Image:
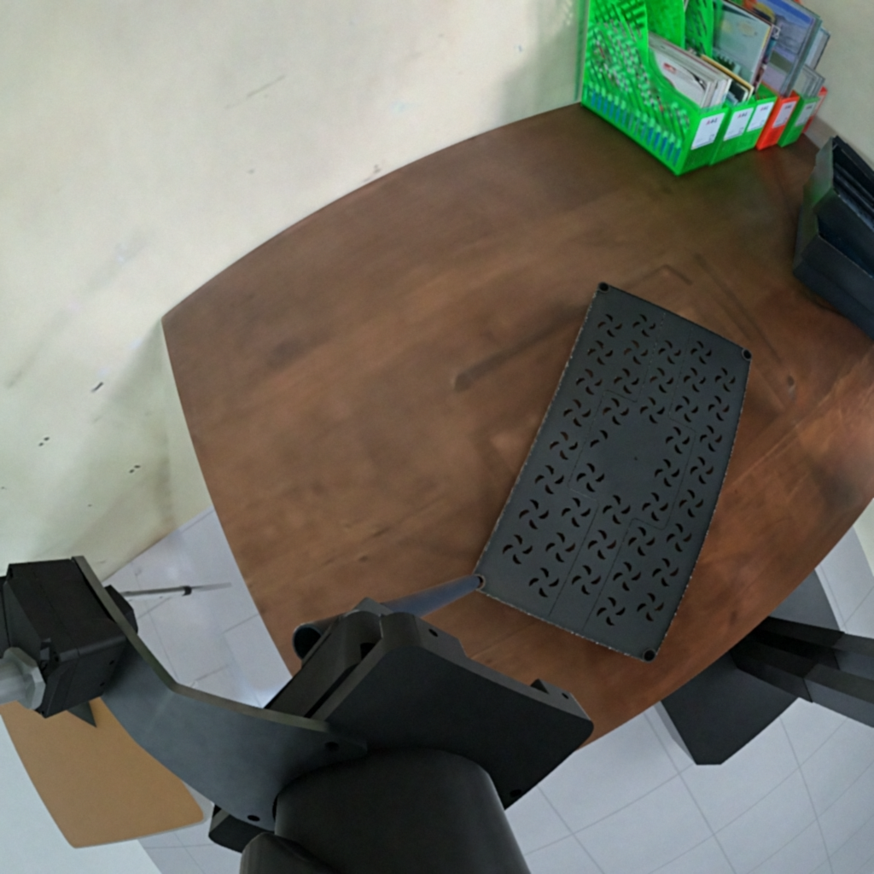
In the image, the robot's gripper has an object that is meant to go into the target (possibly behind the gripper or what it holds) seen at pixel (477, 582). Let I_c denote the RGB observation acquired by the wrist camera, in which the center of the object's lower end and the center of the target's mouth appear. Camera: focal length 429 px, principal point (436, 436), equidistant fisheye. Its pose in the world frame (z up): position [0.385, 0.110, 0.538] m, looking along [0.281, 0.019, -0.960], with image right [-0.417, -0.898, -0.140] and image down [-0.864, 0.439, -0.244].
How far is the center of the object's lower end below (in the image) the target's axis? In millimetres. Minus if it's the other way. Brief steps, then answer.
Leading end at (473, 581), target at (477, 582)
Gap along the axis ≈ 32.3 mm
Pushed straight in, it lands at (475, 578)
Its miss has a component of 3.3 px up in the image
Scale that way ≈ 0.96 px/mm
Offset = 3.3 / 0.96 = 3.4 mm
Answer: -3.4
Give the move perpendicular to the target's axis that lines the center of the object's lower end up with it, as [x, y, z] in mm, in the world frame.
[-4.0, -0.5, 0.0]
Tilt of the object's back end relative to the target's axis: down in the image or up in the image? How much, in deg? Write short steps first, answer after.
Leading end at (473, 581)
50 mm back along its center line: (460, 587)
If it were straight, that would be at (469, 586)
The difference has a component of 0.2 px down in the image
At about 1.17 px/mm, that's 0.2 / 1.17 = 0.2 mm
Its back end leans asin(0.2 / 50) = 0° that way
Answer: 0°
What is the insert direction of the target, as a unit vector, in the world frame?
[0.00, 0.00, -1.00]
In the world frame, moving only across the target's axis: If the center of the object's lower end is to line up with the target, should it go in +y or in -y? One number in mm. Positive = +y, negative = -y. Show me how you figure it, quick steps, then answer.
Move right ≈ 2.1 mm, along [-0.42, -0.91, 0.00]
Move down in the image ≈ 3.4 mm, along [-0.91, 0.42, 0.00]
y: 2.1 × -0.91 + 3.4 × 0.42 = -0.5 mm
Answer: -0.5
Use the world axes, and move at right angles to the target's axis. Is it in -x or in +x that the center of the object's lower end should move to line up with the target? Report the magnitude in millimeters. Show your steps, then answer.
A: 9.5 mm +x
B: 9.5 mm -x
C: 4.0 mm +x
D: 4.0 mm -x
Move right ≈ 2.1 mm, along [-0.42, -0.91, 0.00]
Move down in the image ≈ 3.4 mm, along [-0.91, 0.42, 0.00]
x: 2.1 × -0.42 + 3.4 × -0.91 = -4.0 mm
Answer: D
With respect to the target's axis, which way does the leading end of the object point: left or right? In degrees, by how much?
right, 9°
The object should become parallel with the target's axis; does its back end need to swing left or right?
right
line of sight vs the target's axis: 6°
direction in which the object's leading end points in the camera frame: [0.29, 0.23, 0.93]
